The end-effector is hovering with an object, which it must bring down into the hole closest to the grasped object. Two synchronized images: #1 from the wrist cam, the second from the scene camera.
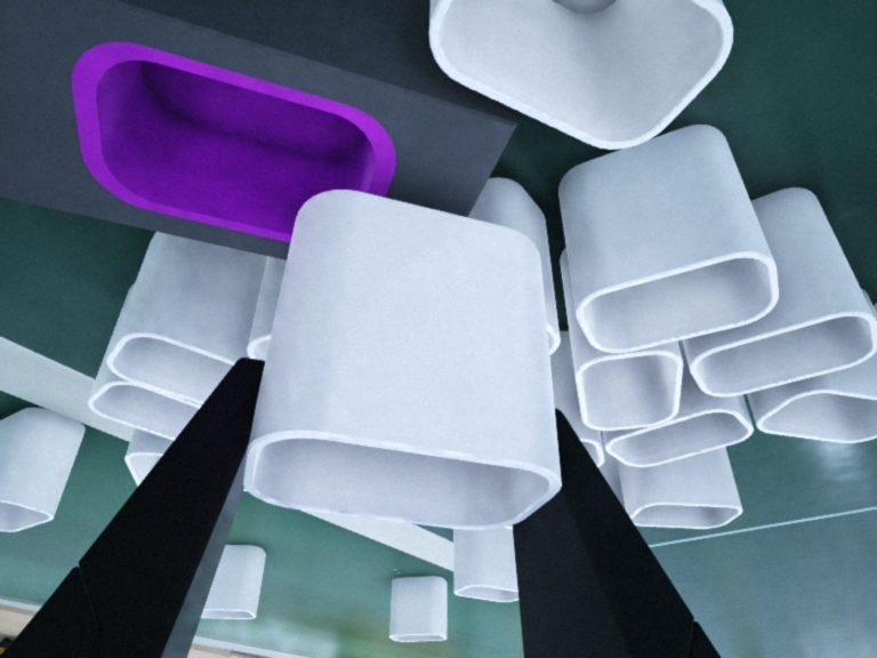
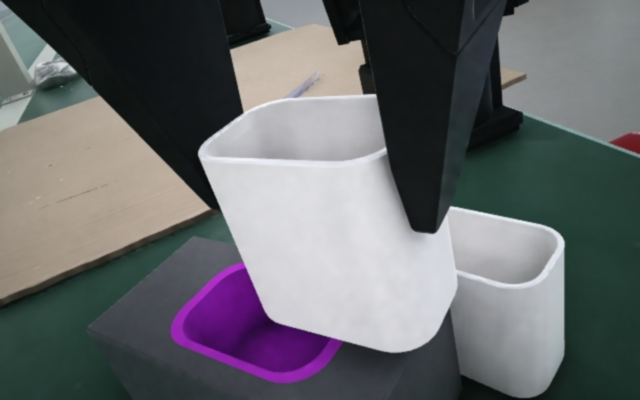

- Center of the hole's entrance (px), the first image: (239, 162)
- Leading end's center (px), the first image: (413, 261)
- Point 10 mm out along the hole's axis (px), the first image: (228, 201)
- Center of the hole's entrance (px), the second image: (264, 312)
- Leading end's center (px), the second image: (357, 294)
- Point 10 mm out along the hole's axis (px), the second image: (252, 285)
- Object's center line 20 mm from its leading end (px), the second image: (335, 222)
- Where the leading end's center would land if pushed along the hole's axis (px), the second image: (369, 339)
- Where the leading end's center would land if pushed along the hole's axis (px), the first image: (416, 202)
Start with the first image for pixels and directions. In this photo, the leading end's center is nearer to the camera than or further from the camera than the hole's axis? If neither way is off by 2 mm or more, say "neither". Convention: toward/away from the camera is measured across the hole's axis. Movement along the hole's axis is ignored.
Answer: neither
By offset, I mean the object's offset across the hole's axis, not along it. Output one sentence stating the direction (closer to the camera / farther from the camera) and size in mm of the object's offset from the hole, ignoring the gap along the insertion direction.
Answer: The object is 1.3 mm farther from the camera.
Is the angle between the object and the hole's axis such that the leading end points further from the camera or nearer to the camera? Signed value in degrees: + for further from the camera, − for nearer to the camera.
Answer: 0
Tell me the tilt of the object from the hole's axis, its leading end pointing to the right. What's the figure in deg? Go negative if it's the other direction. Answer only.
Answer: 1
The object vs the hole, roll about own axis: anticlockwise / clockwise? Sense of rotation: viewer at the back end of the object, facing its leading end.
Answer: Anticlockwise
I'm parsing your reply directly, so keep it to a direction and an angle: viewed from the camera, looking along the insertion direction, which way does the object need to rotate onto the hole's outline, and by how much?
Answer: clockwise 2°
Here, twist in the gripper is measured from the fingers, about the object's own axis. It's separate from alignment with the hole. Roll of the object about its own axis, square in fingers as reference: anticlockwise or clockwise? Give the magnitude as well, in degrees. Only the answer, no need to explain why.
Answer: 1° clockwise
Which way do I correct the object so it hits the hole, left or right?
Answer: left
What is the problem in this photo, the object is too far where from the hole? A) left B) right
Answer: B
